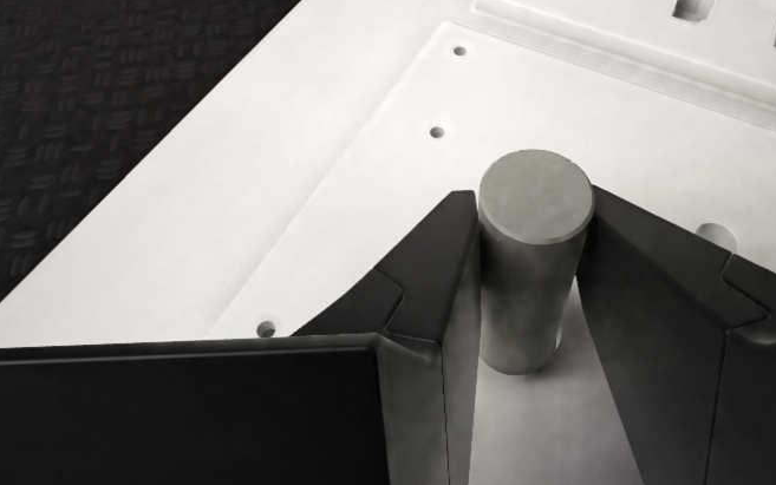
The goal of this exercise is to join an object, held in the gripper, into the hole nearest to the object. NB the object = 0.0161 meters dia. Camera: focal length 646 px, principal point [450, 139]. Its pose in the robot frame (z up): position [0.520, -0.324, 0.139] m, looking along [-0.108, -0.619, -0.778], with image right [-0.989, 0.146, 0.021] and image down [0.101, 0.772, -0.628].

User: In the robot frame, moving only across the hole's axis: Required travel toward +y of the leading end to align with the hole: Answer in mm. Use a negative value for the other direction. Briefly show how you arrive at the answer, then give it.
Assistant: Move to the right ≈ 0.6 mm, along [-0.90, 0.43, 0.00]
Move further from the camera ≈ 3.3 mm, along [-0.43, -0.90, 0.00]
y: 0.6 × 0.43 + 3.3 × -0.9 = -2.7 mm
=> -2.7

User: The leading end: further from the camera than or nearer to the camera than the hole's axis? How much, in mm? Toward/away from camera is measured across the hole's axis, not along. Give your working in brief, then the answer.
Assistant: Leading end at [513, 335], hole at [519, 324]
Gap along the axis ≈ 1.4 mm
Pushed straight in, it lands at [512, 338]
Its miss has a component of 15.7 px nearer to the camera
Scale that way ≈ 4.71 px/mm
Offset = 15.7 / 4.71 = 3.3 mm
=> nearer, 3.3 mm

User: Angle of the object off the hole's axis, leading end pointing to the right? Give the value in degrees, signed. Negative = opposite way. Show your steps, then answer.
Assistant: Leading end at [513, 335]
30 mm back along its center line: [525, 261]
If it were straight, that would be at [531, 263]
The difference has a component of 5.9 px to the left
At about 6.26 px/mm, that's 5.9 / 6.26 = 0.9 mm
Its back end leans asin(0.9 / 30) = 2° that way, so its leading end points to the right
=> 2

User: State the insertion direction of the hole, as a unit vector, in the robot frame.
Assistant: [0.00, 0.00, -1.00]

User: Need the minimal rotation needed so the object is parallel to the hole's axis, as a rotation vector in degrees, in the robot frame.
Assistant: [-1, -2, 0]

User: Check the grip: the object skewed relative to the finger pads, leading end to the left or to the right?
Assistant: left

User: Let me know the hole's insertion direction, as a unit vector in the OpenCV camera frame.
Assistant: [-0.02, 0.63, 0.78]

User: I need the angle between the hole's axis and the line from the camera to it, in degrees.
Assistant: 24°

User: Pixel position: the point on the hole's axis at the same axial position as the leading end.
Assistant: [519, 321]

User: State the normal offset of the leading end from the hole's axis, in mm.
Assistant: 3.4 mm
